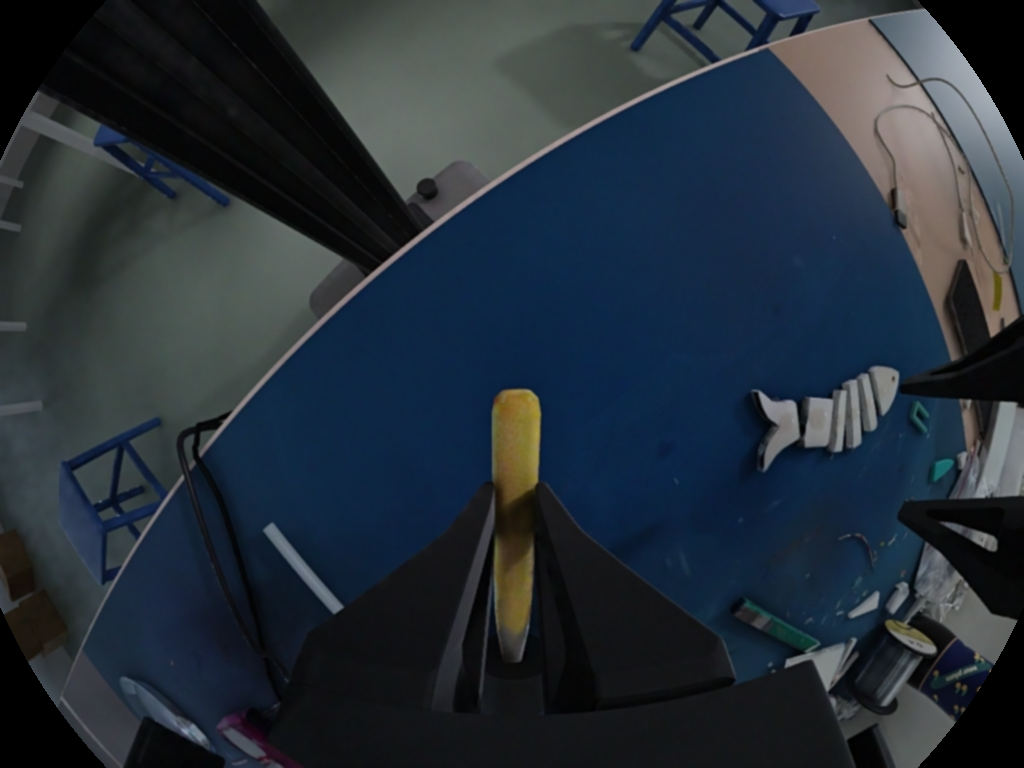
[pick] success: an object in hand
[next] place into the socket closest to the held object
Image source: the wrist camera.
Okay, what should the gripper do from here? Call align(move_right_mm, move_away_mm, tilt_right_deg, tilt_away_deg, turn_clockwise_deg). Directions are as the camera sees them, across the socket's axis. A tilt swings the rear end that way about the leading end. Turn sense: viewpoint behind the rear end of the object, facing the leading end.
align(0.6, 4.6, 0, 12, 0)
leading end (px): (512, 658)
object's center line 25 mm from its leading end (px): (512, 624)
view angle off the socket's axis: 46 degrees
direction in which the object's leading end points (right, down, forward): [-0.01, 0.96, 0.27]
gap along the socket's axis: 0.16 cm
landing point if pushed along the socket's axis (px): (511, 661)
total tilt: 12 degrees
